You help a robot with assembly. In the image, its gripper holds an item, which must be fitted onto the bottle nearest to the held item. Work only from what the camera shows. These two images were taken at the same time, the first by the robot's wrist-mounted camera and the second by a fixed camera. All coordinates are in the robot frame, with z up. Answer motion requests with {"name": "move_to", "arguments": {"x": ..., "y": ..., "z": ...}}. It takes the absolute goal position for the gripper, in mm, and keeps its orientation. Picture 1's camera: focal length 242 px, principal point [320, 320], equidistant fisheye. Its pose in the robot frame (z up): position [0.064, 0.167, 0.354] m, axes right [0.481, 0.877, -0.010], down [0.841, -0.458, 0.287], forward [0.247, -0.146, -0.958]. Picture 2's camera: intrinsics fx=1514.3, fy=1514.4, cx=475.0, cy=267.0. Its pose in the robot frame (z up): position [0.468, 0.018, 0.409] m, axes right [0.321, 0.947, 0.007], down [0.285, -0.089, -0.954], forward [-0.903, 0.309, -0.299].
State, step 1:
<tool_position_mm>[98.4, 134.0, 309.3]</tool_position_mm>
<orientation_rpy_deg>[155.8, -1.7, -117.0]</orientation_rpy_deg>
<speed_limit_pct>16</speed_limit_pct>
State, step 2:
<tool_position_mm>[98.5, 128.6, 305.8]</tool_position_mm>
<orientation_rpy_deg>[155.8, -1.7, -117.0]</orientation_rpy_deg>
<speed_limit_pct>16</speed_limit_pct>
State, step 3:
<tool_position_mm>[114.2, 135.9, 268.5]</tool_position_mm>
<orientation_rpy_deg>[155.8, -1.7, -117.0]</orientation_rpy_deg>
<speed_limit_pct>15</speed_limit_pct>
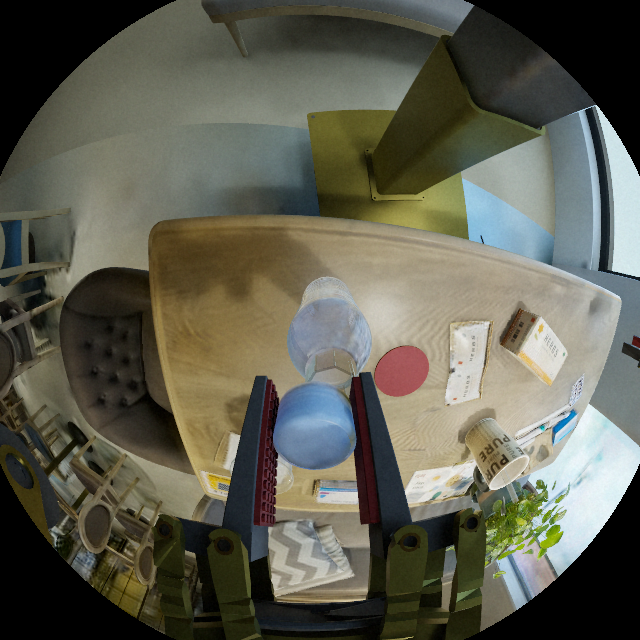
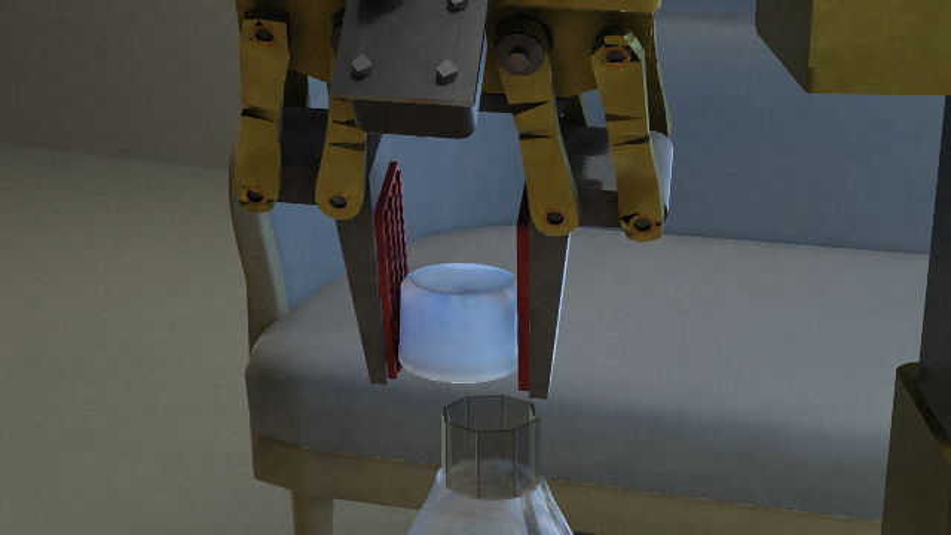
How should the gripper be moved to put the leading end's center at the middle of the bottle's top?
{"name": "move_to", "arguments": {"x": 116.1, "y": 143.5, "z": 254.1}}
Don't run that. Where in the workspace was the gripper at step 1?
[98.4, 134.0, 309.3]
